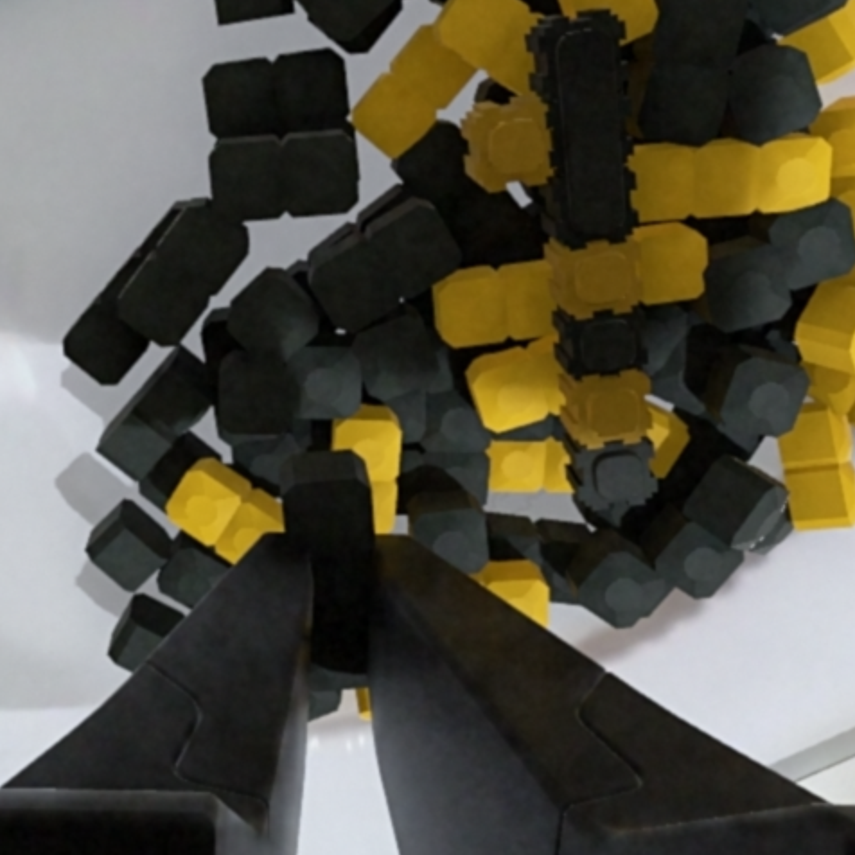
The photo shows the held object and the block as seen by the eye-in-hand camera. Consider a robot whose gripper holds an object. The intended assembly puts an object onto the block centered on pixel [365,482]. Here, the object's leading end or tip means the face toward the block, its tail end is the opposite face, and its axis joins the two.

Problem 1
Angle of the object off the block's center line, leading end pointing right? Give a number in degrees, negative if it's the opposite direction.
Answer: -0.9

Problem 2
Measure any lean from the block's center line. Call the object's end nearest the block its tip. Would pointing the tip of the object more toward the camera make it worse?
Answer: Yes

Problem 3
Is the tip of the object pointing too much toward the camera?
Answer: Yes

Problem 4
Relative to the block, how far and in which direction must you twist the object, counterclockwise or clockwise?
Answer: Twist it 7.6° clockwise.

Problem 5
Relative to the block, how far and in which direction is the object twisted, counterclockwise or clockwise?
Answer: It's twisted 7.6° counterclockwise.

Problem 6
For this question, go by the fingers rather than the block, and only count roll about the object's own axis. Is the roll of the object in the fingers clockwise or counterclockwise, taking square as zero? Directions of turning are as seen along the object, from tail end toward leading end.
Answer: counterclockwise

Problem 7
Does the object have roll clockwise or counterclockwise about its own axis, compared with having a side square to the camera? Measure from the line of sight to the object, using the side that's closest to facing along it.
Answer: clockwise
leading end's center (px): [329, 554]
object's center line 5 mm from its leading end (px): [333, 581]
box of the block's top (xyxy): [331, 422, 401, 540]
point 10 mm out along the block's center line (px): [373, 519]
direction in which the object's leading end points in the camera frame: [0.02, -0.35, 0.94]

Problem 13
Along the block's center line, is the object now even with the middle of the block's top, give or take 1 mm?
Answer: no
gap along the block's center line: 16.9 mm
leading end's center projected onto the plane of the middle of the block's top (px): [322, 488]
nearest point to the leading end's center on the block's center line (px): [378, 548]
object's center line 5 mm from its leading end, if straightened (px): [332, 578]
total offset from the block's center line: 5.0 mm
